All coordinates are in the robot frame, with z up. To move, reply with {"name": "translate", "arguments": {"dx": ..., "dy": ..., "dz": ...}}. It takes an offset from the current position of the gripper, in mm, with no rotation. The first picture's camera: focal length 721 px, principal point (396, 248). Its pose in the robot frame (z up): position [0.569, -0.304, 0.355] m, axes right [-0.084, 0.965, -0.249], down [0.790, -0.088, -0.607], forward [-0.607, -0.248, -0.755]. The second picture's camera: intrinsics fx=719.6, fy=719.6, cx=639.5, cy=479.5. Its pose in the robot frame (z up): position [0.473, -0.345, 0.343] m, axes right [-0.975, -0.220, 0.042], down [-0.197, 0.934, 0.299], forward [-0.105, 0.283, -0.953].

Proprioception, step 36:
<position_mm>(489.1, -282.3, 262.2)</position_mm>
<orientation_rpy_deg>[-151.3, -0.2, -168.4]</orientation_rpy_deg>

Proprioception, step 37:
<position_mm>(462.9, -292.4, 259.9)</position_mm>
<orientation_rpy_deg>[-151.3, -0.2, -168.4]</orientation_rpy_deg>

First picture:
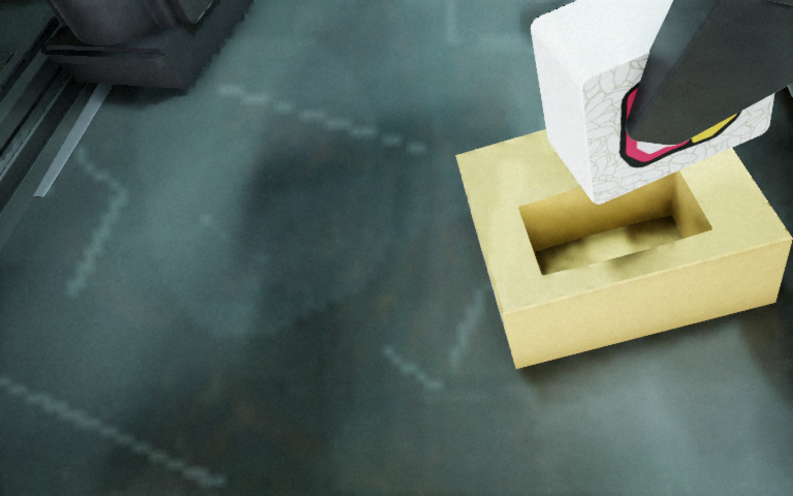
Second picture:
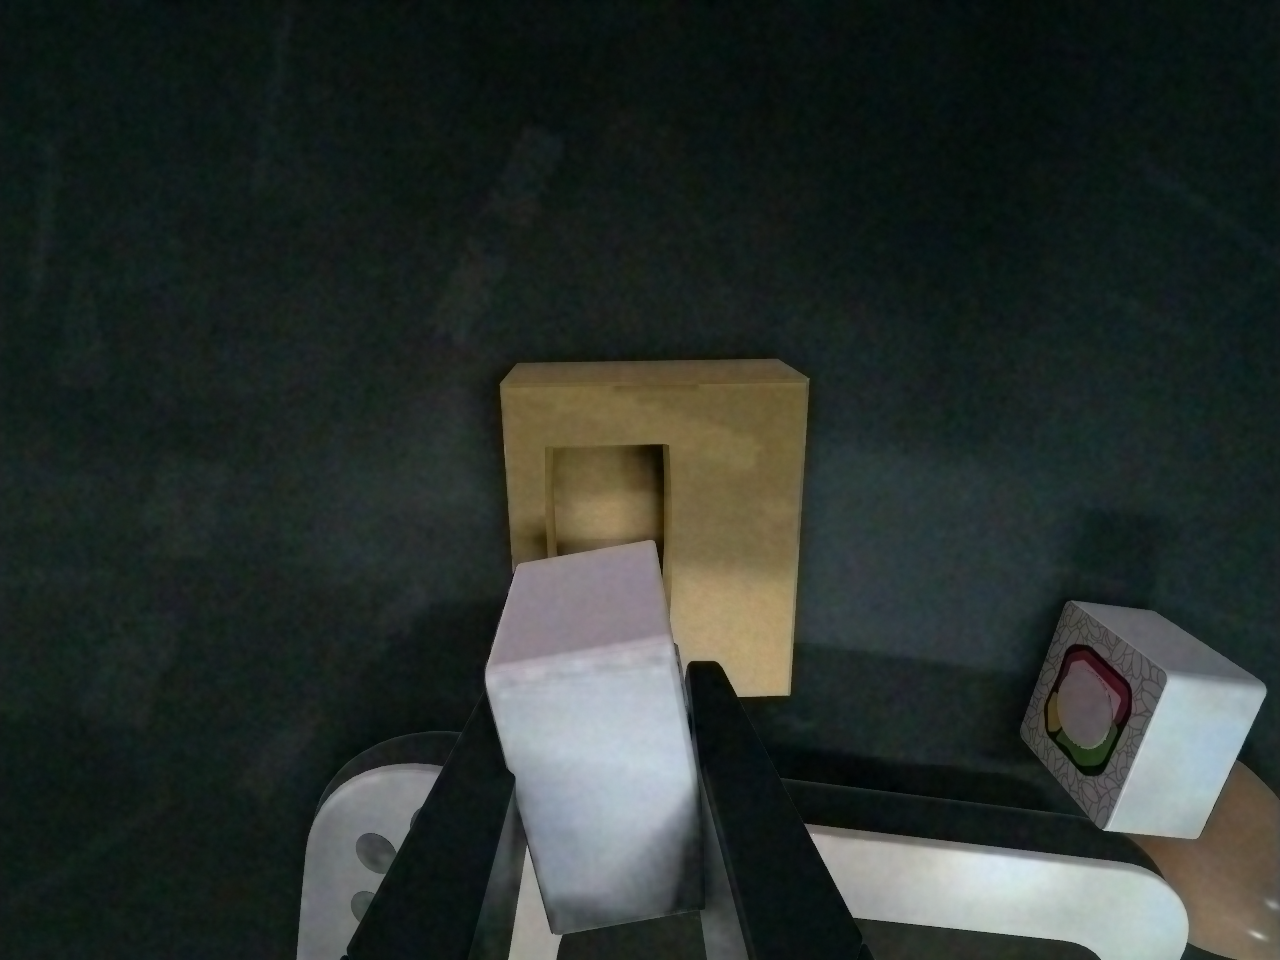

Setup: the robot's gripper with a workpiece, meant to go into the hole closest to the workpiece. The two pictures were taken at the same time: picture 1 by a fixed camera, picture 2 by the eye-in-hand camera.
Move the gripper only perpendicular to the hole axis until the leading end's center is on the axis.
{"name": "translate", "arguments": {"dx": 1.7, "dy": -8.9, "dz": 0.0}}

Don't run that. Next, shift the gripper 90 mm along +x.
{"name": "translate", "arguments": {"dx": 90.0, "dy": 0.0, "dz": 0.0}}

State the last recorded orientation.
[-151.3, -0.2, -168.4]
